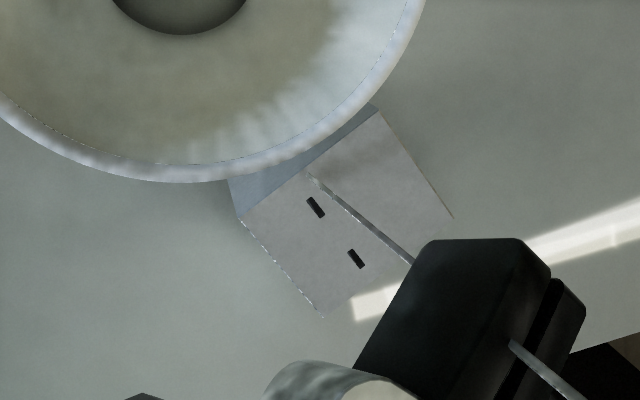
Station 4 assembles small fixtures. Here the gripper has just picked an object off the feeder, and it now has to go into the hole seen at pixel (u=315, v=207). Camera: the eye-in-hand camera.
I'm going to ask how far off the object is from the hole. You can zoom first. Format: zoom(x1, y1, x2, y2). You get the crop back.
zoom(220, 100, 350, 230)
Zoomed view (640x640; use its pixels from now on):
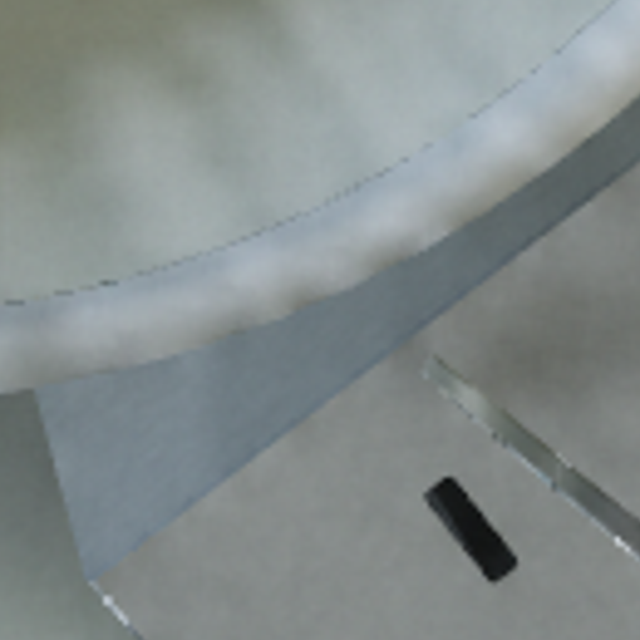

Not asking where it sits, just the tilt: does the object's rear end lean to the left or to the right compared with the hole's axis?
Right

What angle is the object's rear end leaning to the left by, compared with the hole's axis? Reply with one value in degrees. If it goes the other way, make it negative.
-4

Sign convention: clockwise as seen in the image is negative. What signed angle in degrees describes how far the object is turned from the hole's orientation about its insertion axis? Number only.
10

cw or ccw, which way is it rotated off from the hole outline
ccw

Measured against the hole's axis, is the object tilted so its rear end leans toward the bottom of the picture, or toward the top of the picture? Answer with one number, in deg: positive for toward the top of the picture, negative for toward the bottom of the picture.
3

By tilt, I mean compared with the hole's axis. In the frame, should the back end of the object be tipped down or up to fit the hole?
down

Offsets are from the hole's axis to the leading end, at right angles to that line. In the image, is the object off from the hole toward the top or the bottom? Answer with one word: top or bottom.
top

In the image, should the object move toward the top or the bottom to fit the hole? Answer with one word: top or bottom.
bottom

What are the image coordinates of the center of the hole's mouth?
x=471, y=529

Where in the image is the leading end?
x=455, y=388

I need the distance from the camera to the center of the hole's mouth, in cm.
19.6 cm

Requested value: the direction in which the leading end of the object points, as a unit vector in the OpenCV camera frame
[-0.27, -0.24, 0.93]

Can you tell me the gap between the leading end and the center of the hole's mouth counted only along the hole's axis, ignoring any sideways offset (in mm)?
1.2

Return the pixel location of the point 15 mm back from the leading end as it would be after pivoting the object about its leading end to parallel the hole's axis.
x=508, y=463

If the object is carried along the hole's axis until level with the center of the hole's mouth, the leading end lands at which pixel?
x=451, y=383

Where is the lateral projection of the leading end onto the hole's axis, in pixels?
x=475, y=535
